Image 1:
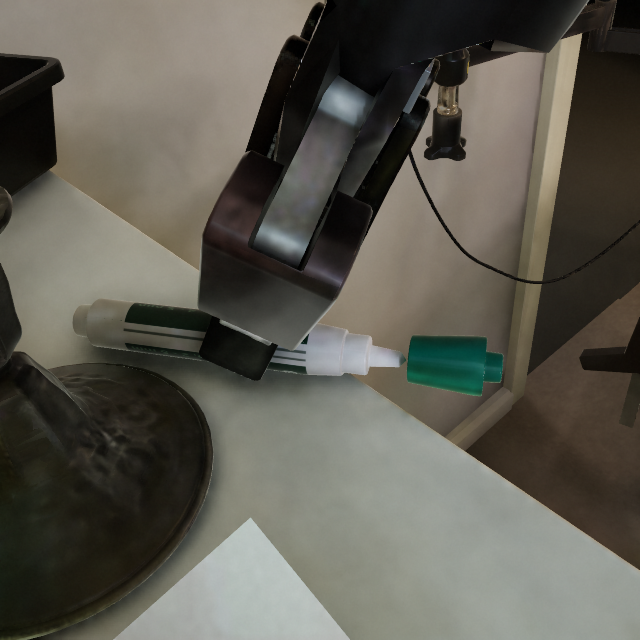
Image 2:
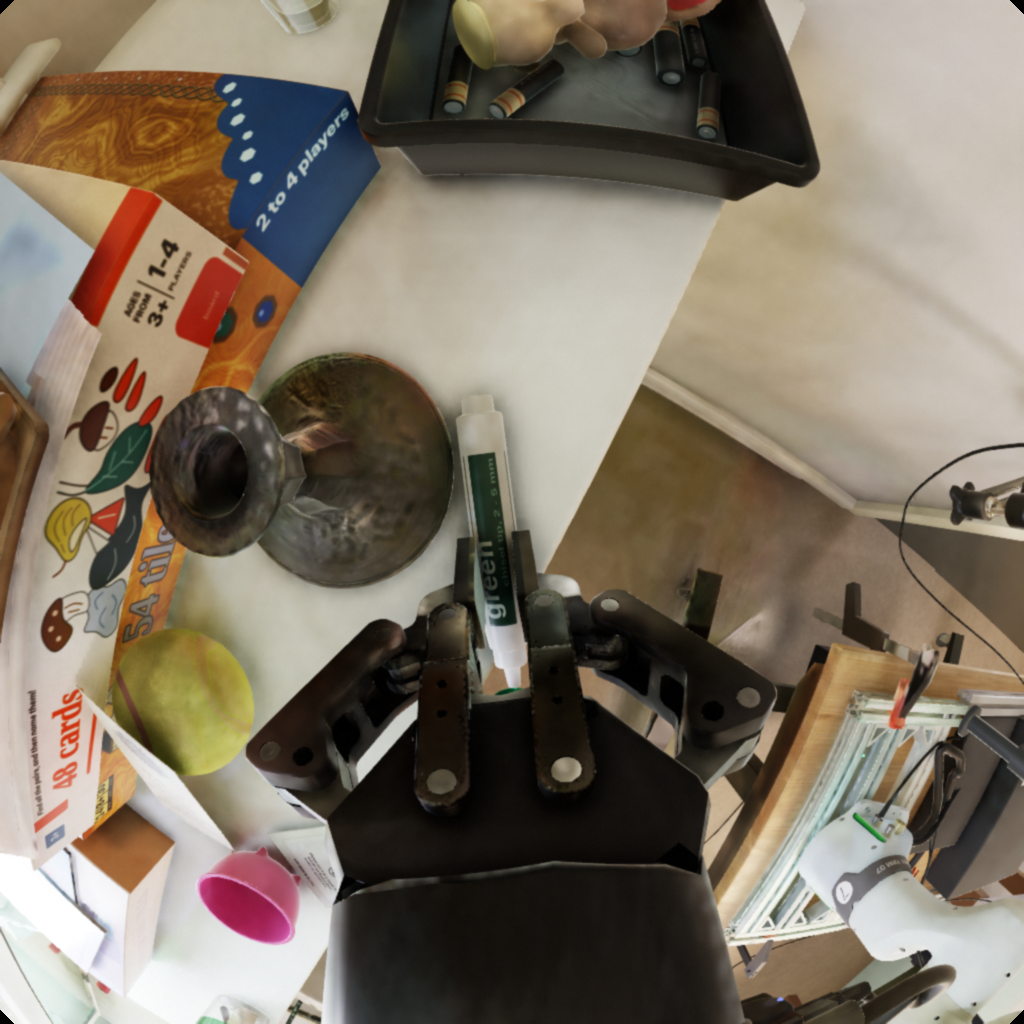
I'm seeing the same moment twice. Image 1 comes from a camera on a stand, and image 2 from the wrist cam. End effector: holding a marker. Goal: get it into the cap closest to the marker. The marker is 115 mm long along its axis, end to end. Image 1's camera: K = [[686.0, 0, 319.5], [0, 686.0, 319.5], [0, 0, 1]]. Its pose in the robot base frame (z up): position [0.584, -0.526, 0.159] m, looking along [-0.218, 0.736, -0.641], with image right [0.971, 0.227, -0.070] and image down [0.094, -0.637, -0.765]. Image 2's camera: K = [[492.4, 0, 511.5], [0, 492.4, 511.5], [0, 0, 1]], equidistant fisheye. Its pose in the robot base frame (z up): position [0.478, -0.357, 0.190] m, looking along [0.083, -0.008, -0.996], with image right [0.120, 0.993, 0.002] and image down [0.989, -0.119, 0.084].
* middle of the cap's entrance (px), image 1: (409, 358)
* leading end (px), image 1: (406, 360)
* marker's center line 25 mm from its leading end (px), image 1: (330, 350)
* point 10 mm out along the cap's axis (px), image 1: (378, 355)
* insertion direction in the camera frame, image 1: [0.97, 0.09, -0.22]
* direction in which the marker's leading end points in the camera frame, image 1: [0.97, 0.11, -0.20]
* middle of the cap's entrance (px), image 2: (511, 695)
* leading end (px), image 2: (515, 689)
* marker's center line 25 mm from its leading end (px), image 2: (507, 632)
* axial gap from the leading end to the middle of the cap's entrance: 1.2 mm
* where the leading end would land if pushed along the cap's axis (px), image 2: (515, 692)
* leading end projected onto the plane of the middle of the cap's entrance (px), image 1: (410, 360)
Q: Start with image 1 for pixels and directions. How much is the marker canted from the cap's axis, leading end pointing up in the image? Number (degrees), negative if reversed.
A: -1
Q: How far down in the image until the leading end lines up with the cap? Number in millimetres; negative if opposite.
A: -0.6
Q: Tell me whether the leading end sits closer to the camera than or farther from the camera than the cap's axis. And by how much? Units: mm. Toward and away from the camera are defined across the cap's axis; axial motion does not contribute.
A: 3.0 mm farther
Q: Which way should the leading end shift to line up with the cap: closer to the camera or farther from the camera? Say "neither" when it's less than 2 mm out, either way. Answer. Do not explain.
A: closer
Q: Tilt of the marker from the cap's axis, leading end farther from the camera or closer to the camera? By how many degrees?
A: 1° farther
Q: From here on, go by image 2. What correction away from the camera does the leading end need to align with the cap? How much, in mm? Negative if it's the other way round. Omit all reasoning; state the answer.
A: -2.4
